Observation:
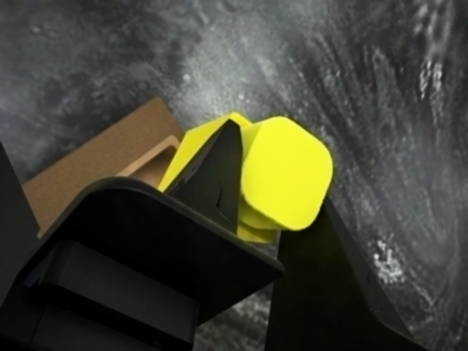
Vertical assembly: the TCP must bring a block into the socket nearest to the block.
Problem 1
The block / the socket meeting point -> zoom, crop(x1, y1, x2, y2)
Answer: crop(60, 60, 340, 340)
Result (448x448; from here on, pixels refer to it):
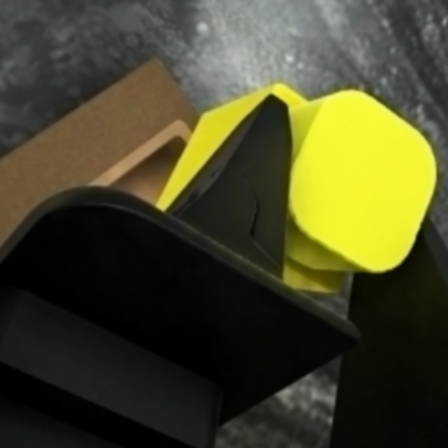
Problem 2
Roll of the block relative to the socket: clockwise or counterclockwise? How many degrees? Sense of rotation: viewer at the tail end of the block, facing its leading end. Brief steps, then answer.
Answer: Across its leading end, its midline runs from (201,256) to (255,144)
Matched to the socket, that would run from (181,238) to (274,162)
So it's rolled about 25° counterclockwise
Answer: counterclockwise, 25 degrees
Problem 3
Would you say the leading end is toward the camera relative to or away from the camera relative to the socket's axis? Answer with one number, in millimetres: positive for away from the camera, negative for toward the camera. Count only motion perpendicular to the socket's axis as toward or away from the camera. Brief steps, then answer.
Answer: Leading end at (229,198), socket at (169,219)
Gap along the axis ≈ 33.6 mm
Pushed straight in, it lands at (180,212)
Its miss has a component of 12.5 px away from the camera
Scale that way ≈ 3.3 px/mm
Offset = 12.5 / 3.3 = 3.8 mm
Answer: 3.8
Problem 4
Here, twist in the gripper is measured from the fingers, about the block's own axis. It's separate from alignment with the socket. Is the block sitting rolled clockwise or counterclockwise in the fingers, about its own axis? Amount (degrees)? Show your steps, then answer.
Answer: Across its leading end, its midline runs from (201,256) to (255,144)
Square in the fingers, that would run from (200,256) to (256,144)
So it's rolled about 1° counterclockwise
Answer: counterclockwise, 1 degree
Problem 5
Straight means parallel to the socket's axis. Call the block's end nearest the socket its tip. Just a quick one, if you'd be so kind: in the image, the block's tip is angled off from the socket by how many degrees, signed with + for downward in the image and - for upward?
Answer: -3°
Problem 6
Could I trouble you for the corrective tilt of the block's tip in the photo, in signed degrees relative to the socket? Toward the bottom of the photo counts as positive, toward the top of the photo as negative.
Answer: +3°
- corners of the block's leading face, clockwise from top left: (204,110), (303,175), (254,285), (145,225)
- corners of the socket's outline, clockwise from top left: (79,207), (178,133), (250,231), (160,310)
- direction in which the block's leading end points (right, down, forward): [-0.48, 0.07, 0.87]
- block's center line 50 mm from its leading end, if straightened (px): (342,167)
